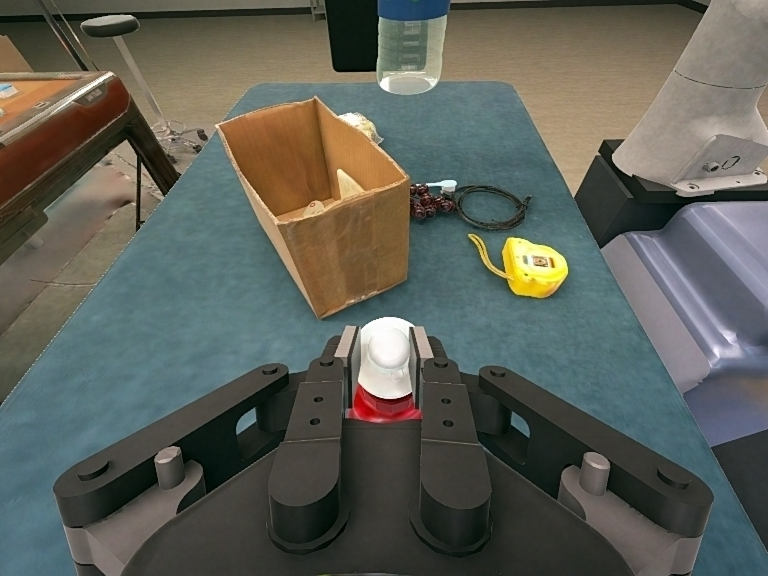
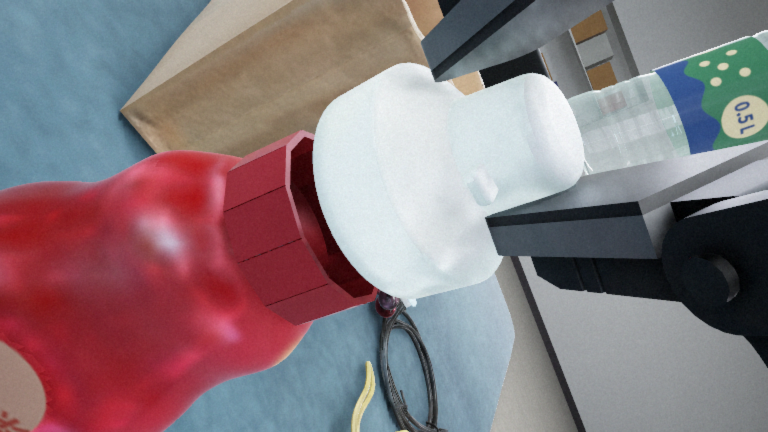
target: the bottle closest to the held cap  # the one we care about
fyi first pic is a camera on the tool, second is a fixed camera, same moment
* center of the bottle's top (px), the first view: (390, 373)
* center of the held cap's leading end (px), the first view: (389, 359)
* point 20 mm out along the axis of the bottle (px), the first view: (390, 358)
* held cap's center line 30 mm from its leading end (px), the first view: (389, 348)
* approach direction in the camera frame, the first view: [0.03, 0.63, 0.78]
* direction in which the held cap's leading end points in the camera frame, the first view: [0.03, 0.39, 0.92]
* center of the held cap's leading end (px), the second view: (389, 193)
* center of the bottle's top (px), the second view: (339, 215)
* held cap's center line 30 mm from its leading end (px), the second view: (529, 138)
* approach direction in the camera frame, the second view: [-0.88, 0.34, 0.33]
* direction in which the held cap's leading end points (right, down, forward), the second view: [-0.76, 0.28, 0.58]
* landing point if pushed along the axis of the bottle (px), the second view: (345, 211)
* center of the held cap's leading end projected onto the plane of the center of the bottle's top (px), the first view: (390, 367)
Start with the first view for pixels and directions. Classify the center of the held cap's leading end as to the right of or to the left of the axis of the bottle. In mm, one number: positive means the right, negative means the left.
-0.3
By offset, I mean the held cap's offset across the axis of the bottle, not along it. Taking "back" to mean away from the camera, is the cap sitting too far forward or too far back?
too far back
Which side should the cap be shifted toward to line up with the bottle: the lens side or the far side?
the lens side
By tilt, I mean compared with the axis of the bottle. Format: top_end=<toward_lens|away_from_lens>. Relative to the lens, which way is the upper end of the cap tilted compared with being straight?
top_end=toward_lens
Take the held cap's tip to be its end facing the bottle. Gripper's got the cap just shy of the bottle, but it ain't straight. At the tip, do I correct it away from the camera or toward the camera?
Toward
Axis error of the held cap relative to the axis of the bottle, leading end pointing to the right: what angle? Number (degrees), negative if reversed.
0
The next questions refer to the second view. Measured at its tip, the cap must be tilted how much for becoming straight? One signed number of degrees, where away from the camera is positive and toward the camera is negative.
-16°
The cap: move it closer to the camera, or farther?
Closer
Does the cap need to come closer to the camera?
Yes.
